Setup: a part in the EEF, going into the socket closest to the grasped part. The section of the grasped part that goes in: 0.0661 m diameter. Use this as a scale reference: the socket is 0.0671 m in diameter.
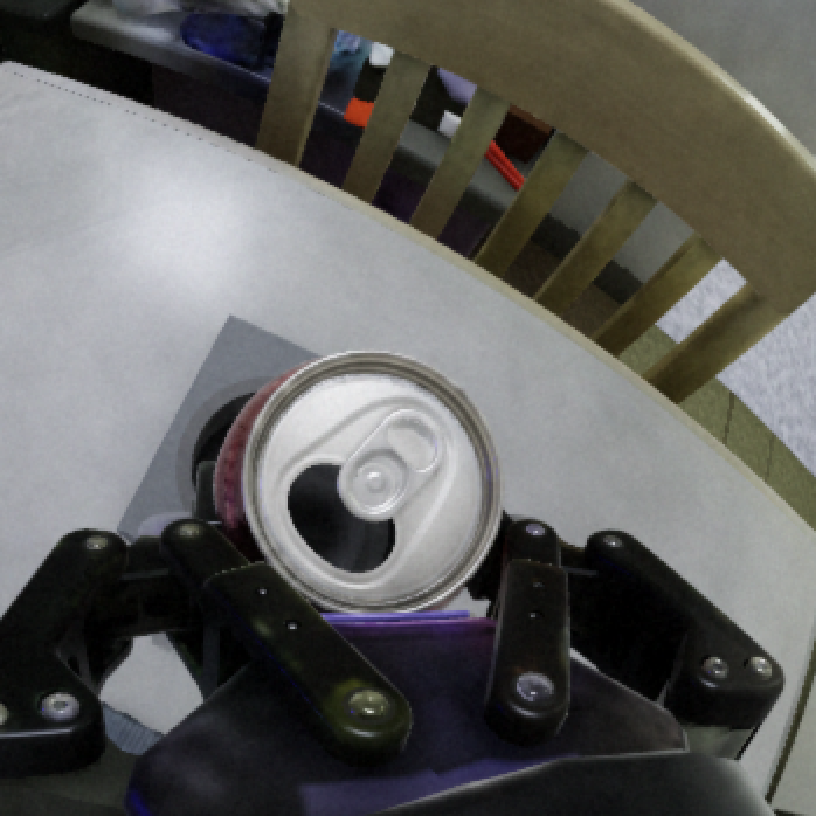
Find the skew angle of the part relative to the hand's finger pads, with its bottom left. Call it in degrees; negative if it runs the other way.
0

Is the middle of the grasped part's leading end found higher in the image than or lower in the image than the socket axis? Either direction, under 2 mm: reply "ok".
Lower

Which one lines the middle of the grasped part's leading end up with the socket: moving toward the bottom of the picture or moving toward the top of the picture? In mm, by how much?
Up, 24.9 mm

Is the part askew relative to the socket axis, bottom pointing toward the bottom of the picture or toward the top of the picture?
Up

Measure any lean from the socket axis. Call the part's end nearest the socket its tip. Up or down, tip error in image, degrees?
Up 2°

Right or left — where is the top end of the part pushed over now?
It is pushed over to the left.

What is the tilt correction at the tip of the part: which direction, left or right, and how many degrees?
Left, 4°

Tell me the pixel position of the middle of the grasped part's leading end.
(305, 529)

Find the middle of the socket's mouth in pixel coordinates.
(274, 469)

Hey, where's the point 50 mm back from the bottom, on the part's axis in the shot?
(325, 516)

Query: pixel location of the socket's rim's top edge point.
(272, 390)

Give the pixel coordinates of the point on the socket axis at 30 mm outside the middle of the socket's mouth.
(286, 451)

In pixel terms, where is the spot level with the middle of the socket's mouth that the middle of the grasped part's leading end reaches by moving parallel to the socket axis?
(303, 530)

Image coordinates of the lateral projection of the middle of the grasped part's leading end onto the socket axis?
(275, 467)

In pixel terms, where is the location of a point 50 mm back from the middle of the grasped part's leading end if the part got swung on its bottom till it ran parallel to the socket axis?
(335, 511)
